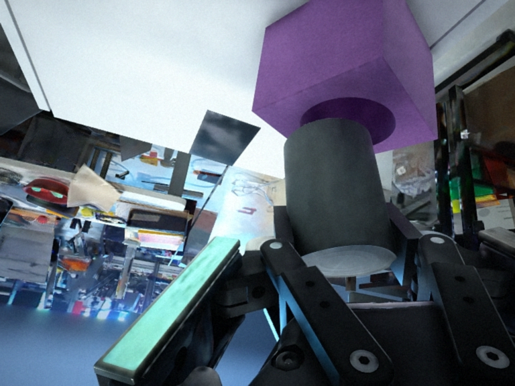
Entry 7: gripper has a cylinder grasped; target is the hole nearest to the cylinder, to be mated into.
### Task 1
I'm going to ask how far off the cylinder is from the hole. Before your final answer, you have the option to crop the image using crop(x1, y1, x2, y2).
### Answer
crop(230, 30, 470, 270)
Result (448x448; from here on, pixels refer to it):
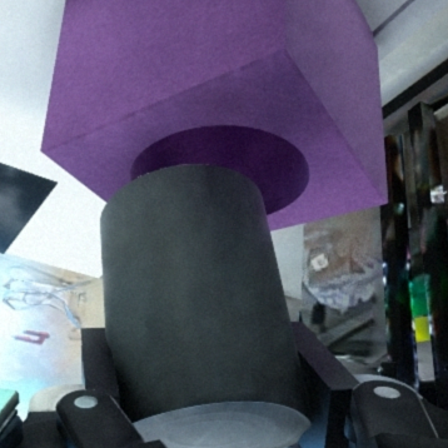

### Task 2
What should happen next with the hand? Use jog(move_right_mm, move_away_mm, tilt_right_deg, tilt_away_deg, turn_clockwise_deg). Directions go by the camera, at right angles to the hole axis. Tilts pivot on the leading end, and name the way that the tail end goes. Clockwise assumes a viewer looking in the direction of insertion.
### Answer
jog(9.5, -0.4, -10, 6, 0)

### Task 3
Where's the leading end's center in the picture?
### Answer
(179, 216)

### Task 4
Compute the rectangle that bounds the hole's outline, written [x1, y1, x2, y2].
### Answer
[130, 125, 309, 223]

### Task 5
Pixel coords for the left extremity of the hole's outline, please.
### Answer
(130, 178)

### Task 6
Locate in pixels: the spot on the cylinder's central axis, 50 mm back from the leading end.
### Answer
(204, 386)

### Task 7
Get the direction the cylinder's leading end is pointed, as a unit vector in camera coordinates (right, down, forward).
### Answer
[-0.02, -0.87, 0.50]

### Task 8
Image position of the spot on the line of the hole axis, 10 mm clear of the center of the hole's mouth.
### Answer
(215, 211)

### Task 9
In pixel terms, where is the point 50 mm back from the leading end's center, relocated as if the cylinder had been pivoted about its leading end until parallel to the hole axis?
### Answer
(167, 393)

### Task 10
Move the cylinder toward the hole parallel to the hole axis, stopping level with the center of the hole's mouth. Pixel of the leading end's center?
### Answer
(182, 180)
